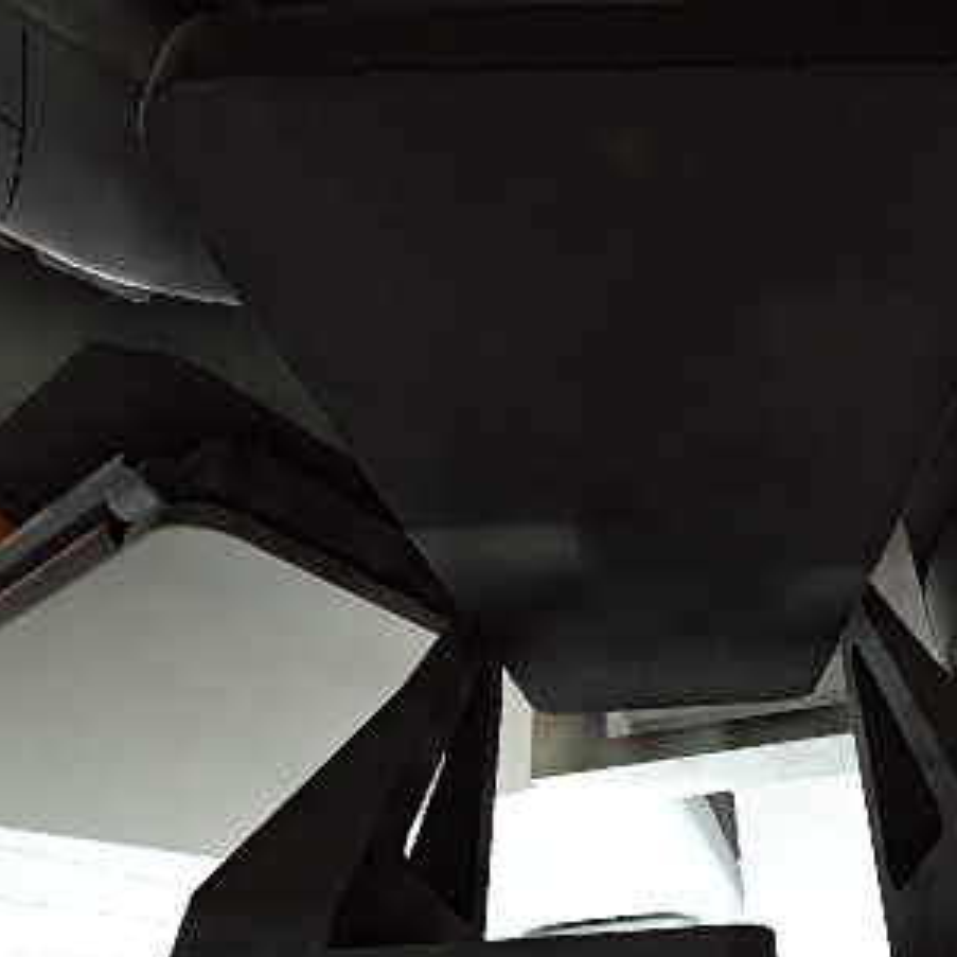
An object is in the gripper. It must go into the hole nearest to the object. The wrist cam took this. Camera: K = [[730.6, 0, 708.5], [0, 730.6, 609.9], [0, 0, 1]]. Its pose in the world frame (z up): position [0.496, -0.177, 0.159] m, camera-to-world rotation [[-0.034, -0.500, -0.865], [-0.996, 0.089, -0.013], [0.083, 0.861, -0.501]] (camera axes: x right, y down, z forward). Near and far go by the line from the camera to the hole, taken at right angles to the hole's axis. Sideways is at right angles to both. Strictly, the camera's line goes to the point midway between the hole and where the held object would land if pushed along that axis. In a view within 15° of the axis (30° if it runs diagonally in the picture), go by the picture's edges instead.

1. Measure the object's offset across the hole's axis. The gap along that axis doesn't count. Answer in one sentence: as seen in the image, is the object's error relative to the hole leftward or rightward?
Its error is leftward.
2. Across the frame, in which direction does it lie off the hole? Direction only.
left
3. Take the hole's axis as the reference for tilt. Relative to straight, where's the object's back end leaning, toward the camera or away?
It's leaning toward the camera.
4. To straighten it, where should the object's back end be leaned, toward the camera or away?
It should be leaned away from the camera.
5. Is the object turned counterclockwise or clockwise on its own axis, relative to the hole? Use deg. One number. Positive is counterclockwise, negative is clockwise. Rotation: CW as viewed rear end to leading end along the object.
-1.5
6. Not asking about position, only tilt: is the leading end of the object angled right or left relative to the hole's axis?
Left
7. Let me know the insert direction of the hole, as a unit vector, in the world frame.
[-0.99, -0.16, 0.00]
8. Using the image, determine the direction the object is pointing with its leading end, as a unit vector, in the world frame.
[-0.99, 0.04, -0.11]
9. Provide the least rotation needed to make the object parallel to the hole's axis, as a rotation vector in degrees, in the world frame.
[-1, 6, 12]
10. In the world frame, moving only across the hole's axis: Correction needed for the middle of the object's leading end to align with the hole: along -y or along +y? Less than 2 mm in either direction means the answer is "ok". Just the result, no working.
-y
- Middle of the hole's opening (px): (743, 693)
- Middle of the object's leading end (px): (674, 693)
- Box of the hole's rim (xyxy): [606, 648, 892, 738]
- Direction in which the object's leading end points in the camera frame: [-0.02, 0.41, 0.91]
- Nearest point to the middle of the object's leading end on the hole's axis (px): (738, 682)
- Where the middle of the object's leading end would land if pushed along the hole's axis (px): (681, 704)
